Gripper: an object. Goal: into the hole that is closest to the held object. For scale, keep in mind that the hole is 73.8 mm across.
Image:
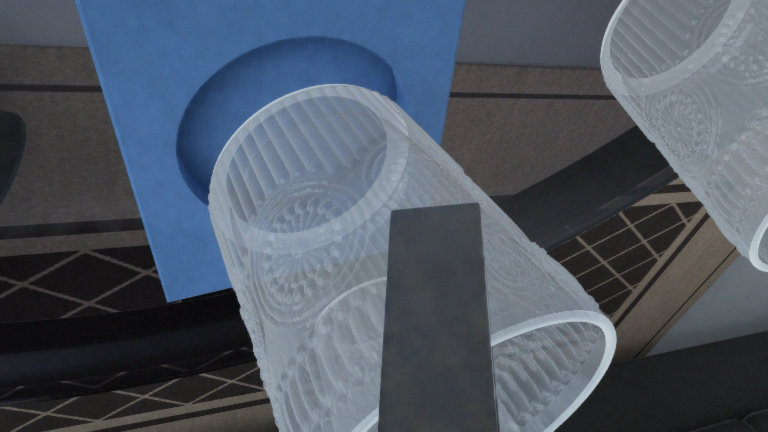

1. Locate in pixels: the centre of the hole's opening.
[298, 141]

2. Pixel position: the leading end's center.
[310, 169]

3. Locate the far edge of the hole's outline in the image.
[327, 212]

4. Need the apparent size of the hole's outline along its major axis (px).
238

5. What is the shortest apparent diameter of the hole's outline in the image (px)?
179

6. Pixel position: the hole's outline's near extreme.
[259, 46]

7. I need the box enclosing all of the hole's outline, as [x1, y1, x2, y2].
[176, 37, 407, 223]

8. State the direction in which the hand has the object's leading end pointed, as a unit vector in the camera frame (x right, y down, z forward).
[-0.45, -0.66, 0.61]

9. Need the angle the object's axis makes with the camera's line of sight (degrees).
45

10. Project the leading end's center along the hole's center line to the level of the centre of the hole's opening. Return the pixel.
[305, 157]

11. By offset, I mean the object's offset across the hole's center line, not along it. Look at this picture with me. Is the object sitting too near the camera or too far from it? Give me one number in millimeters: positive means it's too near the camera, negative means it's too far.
-7 mm

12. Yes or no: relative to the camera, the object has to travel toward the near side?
Yes

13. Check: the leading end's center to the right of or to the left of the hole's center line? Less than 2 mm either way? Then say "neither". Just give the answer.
neither
